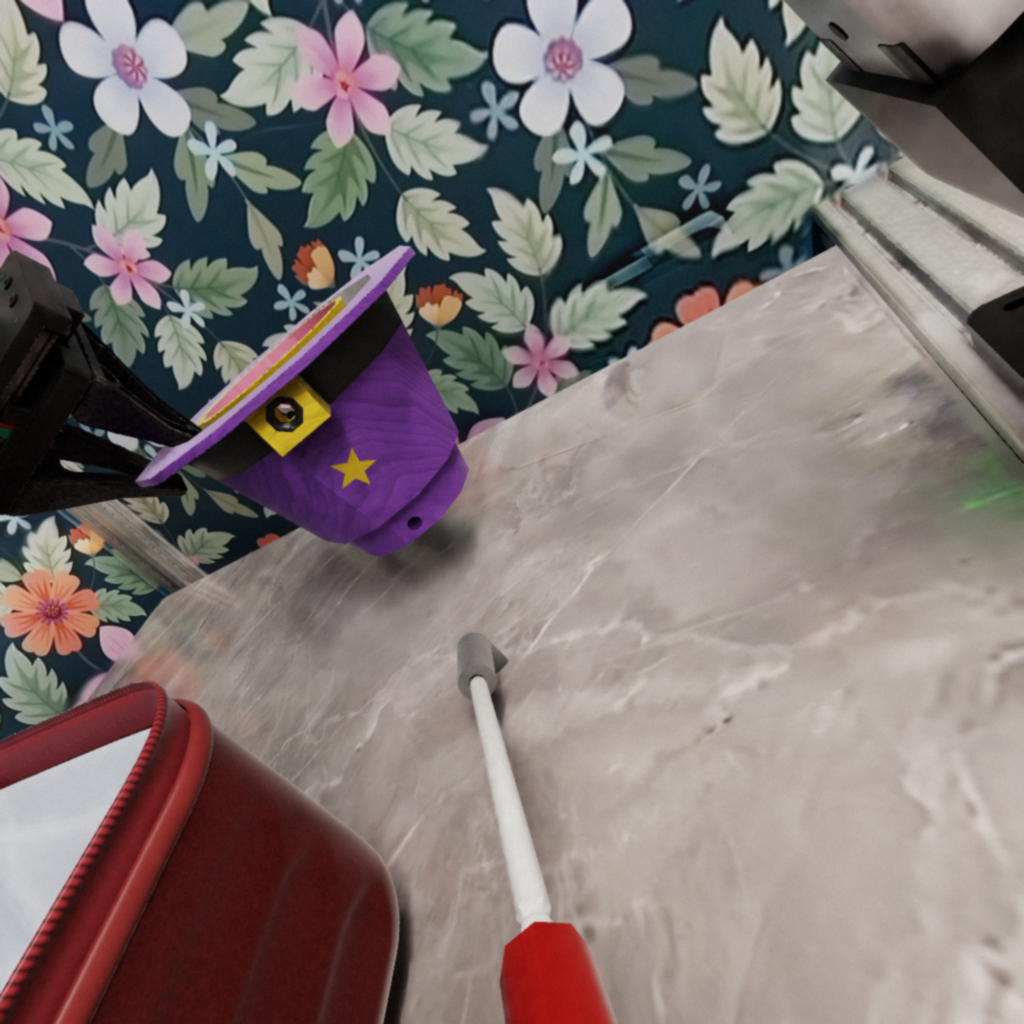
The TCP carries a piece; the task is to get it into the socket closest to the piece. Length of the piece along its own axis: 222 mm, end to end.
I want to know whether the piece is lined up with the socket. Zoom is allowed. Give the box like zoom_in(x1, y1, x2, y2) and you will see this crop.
zoom_in(430, 620, 530, 720)
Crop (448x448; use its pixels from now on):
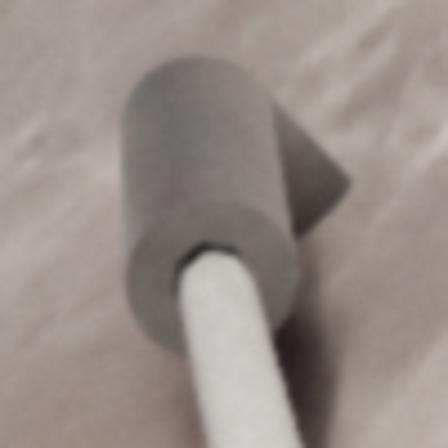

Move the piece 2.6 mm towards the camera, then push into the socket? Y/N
No. That move goes the wrong way. Tilt the piece's tail end 2.5° left and 6.5° away from the camera, pivoting on its leading end. Move the piece 2.6 mm away from the camera. Then guide it straight in.

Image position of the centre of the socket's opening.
(211, 280)

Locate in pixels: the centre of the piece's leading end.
(209, 262)

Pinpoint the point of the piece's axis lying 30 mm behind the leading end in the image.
(237, 378)

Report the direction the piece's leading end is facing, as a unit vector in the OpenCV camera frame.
[-0.13, -0.04, 0.99]

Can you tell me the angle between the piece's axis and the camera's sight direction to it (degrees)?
17.3°

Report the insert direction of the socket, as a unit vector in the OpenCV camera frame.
[-0.09, -0.16, 0.98]

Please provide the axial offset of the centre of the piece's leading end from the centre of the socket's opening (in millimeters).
2.0 mm

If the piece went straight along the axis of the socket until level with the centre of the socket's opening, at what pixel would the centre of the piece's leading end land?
(208, 252)
